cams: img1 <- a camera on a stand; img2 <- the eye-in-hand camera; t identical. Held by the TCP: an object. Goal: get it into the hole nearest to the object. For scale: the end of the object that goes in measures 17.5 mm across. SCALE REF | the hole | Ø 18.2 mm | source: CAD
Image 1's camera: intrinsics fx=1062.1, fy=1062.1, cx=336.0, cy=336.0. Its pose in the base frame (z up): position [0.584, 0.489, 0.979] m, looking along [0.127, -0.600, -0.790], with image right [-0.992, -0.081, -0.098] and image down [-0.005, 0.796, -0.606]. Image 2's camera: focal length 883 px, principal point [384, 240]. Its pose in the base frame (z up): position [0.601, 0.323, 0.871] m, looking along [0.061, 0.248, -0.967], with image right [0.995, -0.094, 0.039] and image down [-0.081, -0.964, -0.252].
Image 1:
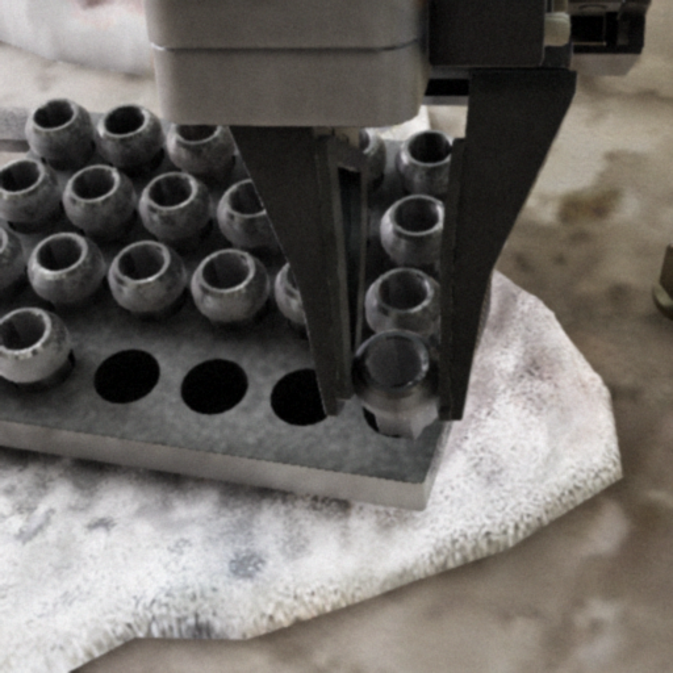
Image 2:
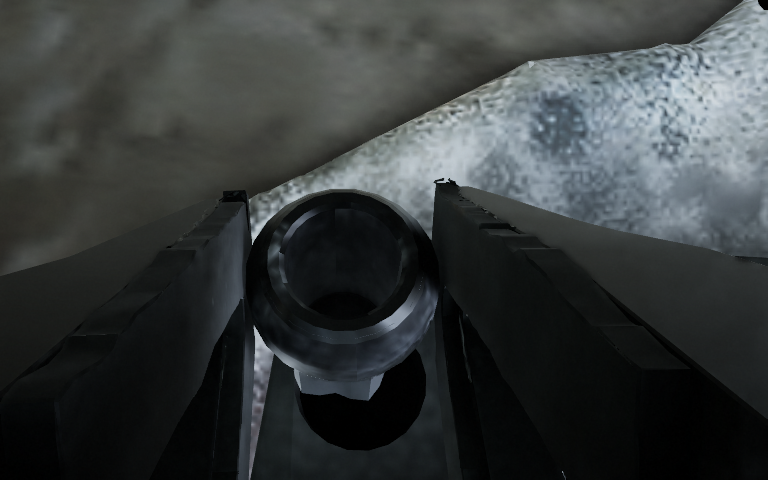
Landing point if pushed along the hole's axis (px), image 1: [405, 424]
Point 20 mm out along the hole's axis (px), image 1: [393, 363]
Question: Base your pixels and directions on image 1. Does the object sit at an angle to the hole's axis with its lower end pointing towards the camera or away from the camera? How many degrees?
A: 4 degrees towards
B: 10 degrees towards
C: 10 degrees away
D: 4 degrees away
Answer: C
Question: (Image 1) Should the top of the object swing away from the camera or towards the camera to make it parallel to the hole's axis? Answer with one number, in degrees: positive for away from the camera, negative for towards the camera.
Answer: 10
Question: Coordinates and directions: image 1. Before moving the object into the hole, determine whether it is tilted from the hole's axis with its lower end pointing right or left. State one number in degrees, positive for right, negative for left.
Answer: 3
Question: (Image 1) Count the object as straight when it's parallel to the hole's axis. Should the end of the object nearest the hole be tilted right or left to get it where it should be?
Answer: left
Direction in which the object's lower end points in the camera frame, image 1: [0.13, 0.46, 0.88]
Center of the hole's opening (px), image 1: [398, 408]
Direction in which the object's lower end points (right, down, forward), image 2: [-0.05, 0.42, 0.91]
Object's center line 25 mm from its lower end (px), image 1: [395, 367]
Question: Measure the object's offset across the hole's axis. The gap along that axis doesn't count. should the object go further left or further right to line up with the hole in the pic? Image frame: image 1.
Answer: further left
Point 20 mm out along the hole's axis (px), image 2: [362, 366]
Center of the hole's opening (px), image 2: [360, 382]
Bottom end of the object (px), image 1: [404, 410]
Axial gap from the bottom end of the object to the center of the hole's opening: 6 mm
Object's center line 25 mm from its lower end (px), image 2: [343, 271]
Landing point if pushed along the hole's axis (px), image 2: [342, 349]
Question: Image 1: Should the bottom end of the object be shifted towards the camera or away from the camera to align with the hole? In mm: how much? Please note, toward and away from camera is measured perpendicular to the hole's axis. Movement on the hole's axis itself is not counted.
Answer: Away, 5 mm
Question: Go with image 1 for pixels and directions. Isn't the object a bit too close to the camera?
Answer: Yes
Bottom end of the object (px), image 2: [342, 342]
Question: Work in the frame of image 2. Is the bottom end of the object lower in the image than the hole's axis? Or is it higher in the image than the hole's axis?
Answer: Higher
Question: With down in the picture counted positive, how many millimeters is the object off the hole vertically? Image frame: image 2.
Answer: -5 mm
